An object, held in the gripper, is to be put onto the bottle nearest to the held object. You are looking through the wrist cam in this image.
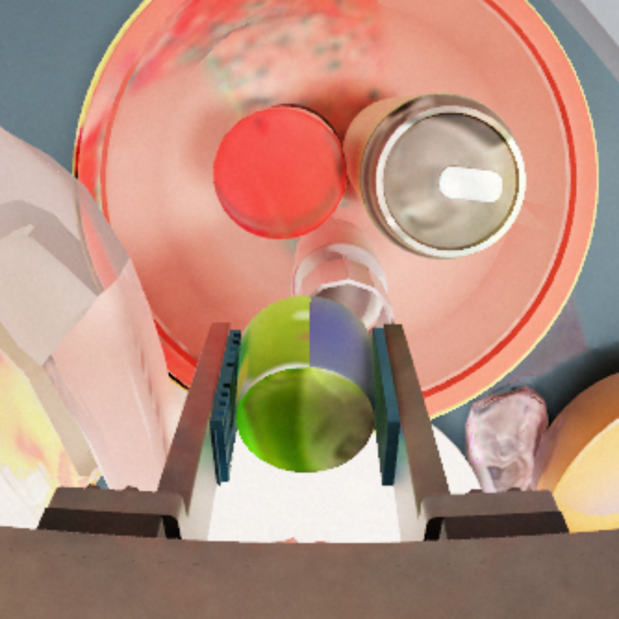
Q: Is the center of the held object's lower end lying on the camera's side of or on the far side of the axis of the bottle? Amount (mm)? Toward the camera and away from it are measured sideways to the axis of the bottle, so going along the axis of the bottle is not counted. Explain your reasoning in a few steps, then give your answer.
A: Leading end at (306, 352), bottle at (344, 329)
Gap along the axis ≈ 21.6 mm
Pushed straight on, it lands at (306, 329)
Its miss has a component of 2.6 px towards the camera
Scale that way ≈ 2.8 px/mm
Offset = 2.6 / 2.8 = 0.9 mm
=> Camera's side, 0.9 mm

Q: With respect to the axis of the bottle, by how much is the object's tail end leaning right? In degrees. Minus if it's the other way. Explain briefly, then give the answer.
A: Leading end at (306, 352)
30 mm back along its center line: (305, 415)
If it were straight, that would be at (305, 395)
The difference has a component of 1.7 px left
At about 3.79 px/mm, that's 1.7 / 3.79 = 0.4 mm
Its tail end leans asin(0.4 / 30) = 1° that way, so its leading end points right
=> -1

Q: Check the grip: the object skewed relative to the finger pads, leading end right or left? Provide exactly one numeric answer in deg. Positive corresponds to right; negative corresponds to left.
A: 0

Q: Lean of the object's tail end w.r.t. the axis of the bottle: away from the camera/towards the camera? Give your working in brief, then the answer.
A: If it were straight, the object would be seen about 22° from end-on
It's seen about 34° from end-on
Its tail end leans 34 - 22 = 12° away from the camera, so its leading end points towards the camera
=> Away

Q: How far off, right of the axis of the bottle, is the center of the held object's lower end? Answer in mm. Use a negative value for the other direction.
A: -12.7

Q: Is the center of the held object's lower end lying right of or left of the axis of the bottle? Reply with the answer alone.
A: Left

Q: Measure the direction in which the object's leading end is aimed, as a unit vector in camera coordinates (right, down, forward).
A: [-0.01, -0.53, 0.85]

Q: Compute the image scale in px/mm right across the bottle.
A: 3.0
